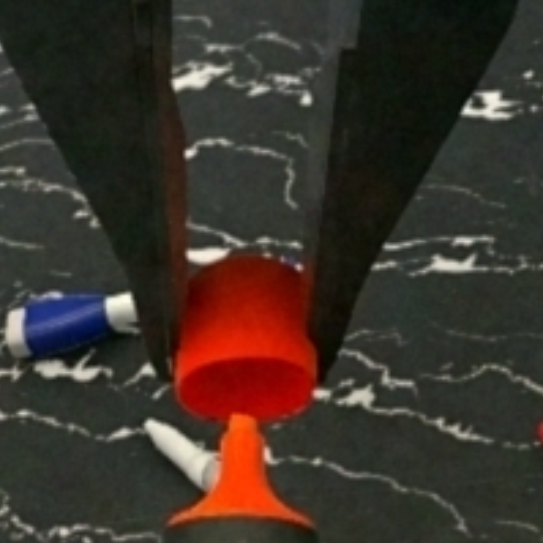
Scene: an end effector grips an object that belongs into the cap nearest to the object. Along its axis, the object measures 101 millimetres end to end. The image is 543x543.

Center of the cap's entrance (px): (246, 390)
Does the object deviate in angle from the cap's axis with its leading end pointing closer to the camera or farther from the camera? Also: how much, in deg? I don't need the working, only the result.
7 degrees closer
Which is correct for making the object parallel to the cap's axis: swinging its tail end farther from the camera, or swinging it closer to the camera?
Closer
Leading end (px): (243, 414)
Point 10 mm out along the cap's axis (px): (245, 427)
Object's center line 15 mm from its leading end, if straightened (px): (243, 474)
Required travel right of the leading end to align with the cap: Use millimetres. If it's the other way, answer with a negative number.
0.5
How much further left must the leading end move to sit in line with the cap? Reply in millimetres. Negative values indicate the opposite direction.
-0.5
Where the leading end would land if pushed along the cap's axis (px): (243, 372)
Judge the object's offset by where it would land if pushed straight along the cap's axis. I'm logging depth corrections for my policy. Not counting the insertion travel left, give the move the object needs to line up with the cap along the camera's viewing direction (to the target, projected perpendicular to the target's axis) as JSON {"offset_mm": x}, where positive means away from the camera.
{"offset_mm": 4.5}
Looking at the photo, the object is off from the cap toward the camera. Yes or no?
Yes
